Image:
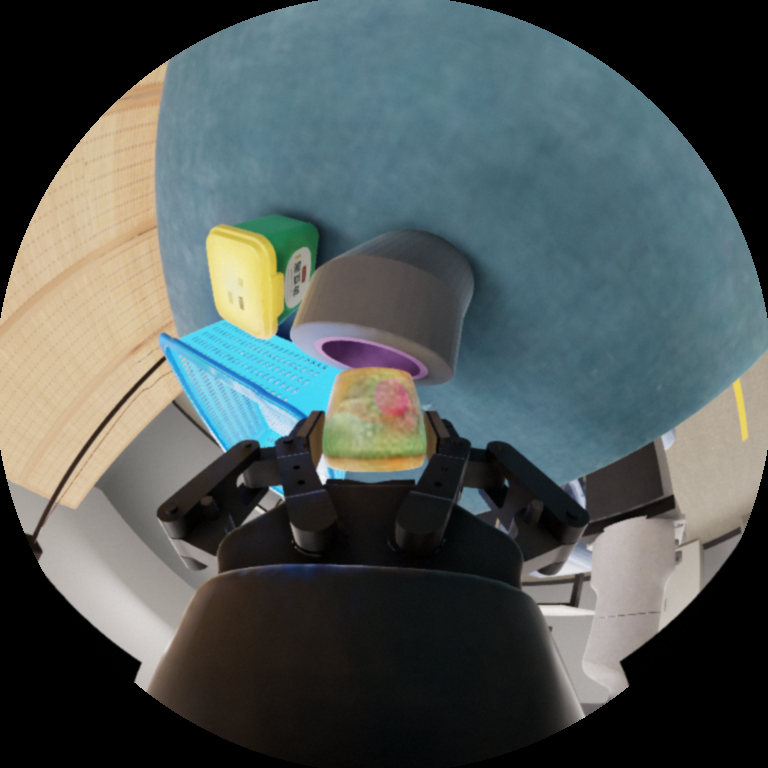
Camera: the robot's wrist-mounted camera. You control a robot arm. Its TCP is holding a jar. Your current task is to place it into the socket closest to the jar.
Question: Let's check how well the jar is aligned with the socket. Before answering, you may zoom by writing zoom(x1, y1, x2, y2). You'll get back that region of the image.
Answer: zoom(250, 280, 450, 480)
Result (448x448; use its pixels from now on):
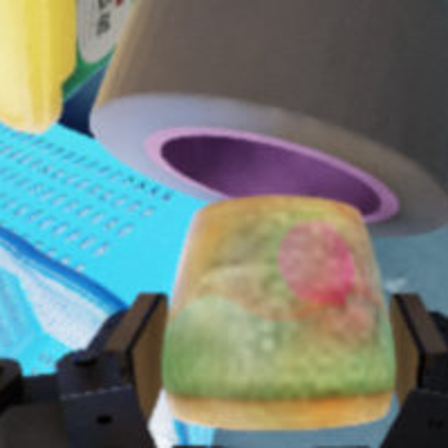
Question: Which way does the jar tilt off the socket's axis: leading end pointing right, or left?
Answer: Left
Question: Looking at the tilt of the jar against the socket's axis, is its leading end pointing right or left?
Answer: Left
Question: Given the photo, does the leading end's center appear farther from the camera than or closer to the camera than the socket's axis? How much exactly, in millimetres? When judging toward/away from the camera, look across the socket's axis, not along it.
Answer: Hard to tell from this view: probably between 2.0 mm closer and 8.0 mm farther. I'd look again from closer, or from another side.
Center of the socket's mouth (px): (269, 182)
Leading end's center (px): (277, 214)
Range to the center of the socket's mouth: 15.9 cm
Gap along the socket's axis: 7.4 mm
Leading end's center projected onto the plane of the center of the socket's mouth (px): (283, 188)
